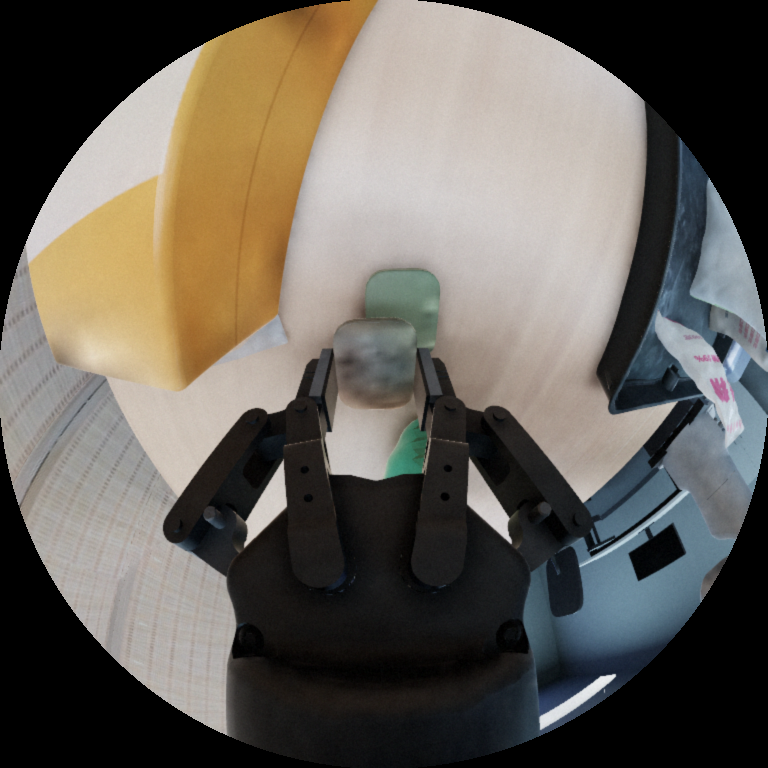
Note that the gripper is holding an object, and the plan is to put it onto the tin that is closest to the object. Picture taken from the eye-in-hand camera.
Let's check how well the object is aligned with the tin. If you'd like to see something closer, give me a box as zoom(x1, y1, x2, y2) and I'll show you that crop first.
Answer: zoom(300, 210, 510, 420)
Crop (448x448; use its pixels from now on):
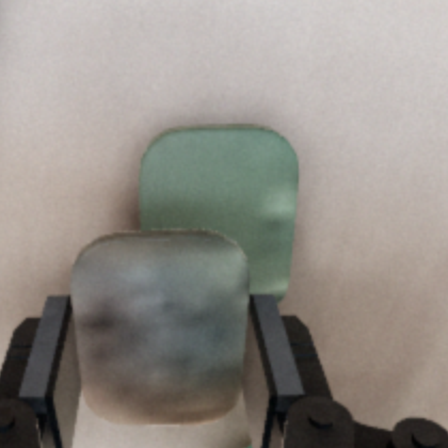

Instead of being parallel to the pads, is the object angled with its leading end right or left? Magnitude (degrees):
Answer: Can't tell exactly from this view: somewhere between 15° left and 15° right. A closer look or another angle would help.

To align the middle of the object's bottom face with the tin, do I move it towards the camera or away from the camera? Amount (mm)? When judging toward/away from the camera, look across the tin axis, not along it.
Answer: towards, 14.4 mm

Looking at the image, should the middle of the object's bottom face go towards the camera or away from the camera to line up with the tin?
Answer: towards

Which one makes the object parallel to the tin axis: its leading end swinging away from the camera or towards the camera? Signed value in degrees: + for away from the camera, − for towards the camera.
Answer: 0

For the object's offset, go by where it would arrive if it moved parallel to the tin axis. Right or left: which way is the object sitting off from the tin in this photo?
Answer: left

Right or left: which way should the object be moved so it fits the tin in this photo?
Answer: right

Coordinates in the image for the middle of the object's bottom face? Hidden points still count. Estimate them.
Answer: (160, 333)

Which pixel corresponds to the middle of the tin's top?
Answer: (219, 231)

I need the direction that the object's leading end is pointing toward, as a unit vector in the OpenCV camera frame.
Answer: [-0.03, -0.61, 0.79]

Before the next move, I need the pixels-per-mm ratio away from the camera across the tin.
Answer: 3.6

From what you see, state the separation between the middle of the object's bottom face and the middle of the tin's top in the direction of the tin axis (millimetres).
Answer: 20.6 mm

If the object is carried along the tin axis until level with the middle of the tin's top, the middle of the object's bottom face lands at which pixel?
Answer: (158, 289)

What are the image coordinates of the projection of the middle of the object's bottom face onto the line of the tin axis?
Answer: (229, 269)
